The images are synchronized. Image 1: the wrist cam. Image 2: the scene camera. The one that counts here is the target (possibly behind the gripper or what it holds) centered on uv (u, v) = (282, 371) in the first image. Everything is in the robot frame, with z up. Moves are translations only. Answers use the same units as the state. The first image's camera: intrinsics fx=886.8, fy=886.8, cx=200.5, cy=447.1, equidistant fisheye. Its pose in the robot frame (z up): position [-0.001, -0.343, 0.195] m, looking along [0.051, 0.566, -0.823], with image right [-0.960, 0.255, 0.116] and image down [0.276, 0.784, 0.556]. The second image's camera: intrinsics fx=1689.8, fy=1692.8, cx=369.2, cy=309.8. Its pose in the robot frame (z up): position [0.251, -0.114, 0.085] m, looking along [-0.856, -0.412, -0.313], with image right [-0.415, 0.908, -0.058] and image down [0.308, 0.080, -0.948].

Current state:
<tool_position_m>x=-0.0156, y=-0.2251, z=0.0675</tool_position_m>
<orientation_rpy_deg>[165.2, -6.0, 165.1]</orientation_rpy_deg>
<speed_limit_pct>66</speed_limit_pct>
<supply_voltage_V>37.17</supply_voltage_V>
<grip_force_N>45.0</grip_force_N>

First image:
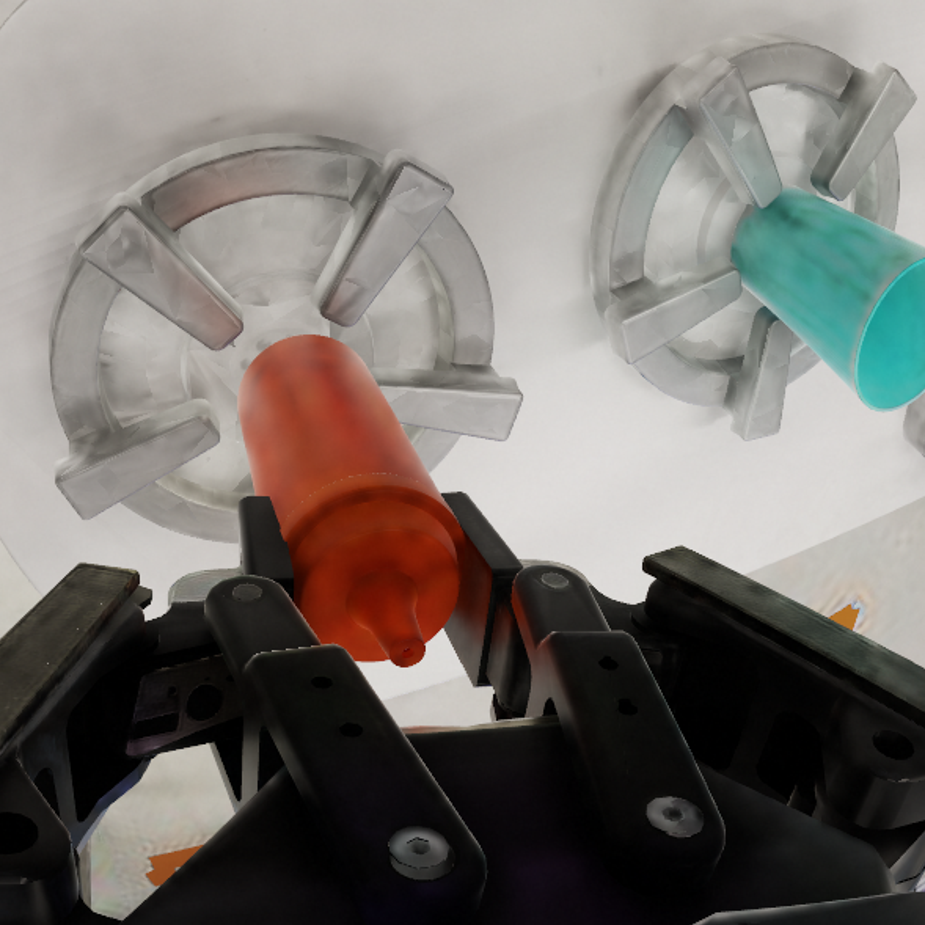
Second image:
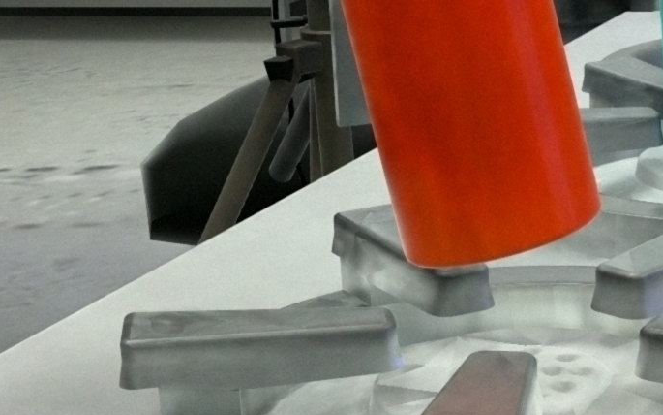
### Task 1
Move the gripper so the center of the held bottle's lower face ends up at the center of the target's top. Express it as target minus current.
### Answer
x=0.0023, y=0.0043, z=-0.0237
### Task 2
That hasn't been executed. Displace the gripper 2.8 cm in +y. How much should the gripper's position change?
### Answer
x=0.0000, y=0.0280, z=0.0000
